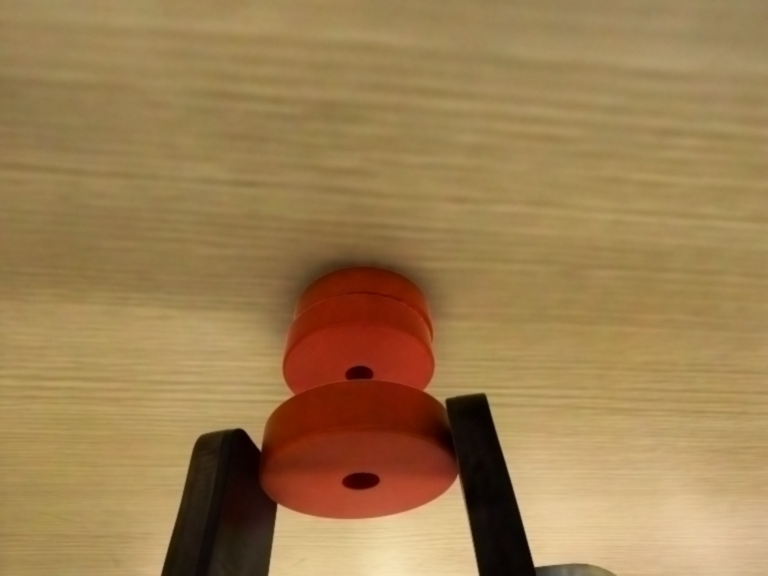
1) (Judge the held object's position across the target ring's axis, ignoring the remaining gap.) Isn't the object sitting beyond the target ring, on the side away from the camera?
No
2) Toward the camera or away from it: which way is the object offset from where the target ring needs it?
Toward
